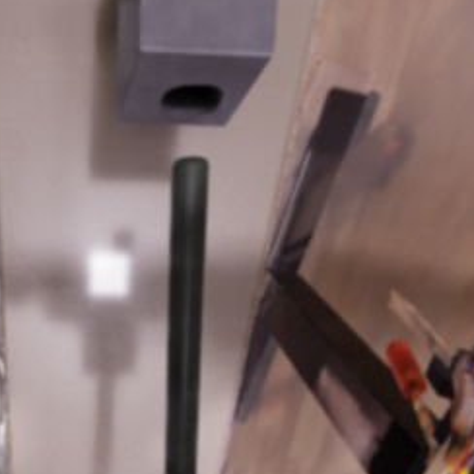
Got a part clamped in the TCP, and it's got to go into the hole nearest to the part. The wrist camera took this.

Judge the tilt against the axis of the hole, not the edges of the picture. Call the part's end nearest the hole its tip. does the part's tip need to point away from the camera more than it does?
yes

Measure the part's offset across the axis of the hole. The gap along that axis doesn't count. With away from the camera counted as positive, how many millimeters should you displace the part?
8 mm

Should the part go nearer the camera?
No
